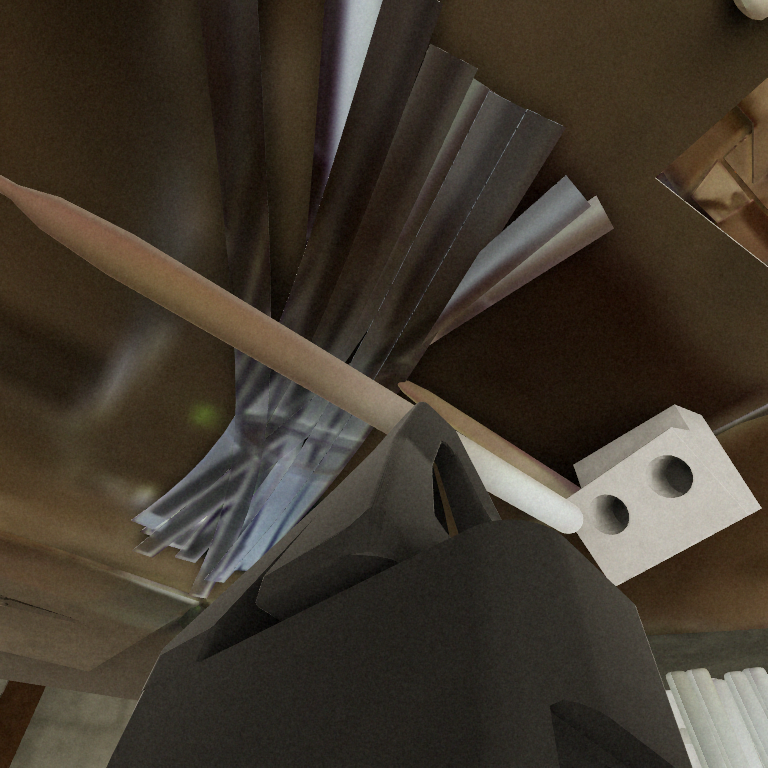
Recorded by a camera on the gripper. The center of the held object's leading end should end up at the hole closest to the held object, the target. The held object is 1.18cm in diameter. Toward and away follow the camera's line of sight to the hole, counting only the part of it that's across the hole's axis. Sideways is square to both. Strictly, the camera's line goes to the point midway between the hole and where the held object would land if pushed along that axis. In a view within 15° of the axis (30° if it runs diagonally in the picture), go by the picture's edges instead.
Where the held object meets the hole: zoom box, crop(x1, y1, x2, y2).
crop(500, 440, 680, 620)
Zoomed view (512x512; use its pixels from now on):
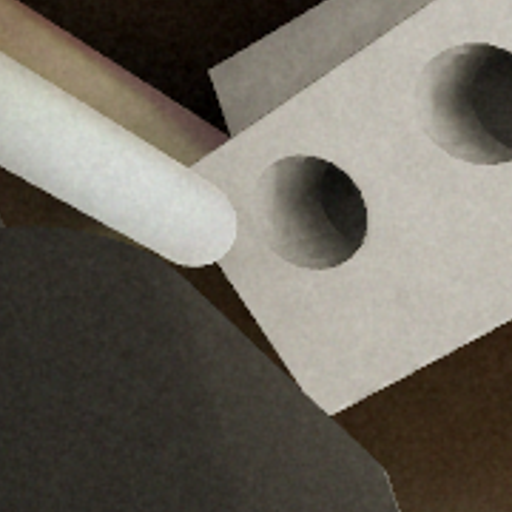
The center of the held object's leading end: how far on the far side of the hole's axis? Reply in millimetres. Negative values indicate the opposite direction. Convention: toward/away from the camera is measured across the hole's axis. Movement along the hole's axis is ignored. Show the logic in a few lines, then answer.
Leading end at [199, 227], hole at [307, 211]
Gap along the axis ≈ 34.0 mm
Pushed straight in, it lands at [292, 208]
Its miss has a component of 13.7 px farther from the camera
Scale that way ≈ 6.43 px/mm
Offset = 13.7 / 6.43 = 2.1 mm
=> +2.1
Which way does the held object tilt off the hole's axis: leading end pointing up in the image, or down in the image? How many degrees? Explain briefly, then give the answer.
Leading end at [199, 227]
30 mm back along its center line: [92, 163]
If it were straight, that would be at [96, 248]
The difference has a component of 84.2 px up in the image
At about 8.53 px/mm, that's 84.2 / 8.53 = 9.9 mm
Its tail end leans asin(9.9 / 30) = 19° that way, so its leading end points down in the image
=> Down, 19°
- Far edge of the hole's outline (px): [254, 222]
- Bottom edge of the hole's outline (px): [328, 269]
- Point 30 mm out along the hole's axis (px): [228, 228]
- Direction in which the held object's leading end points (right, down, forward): [0.68, 0.43, 0.59]
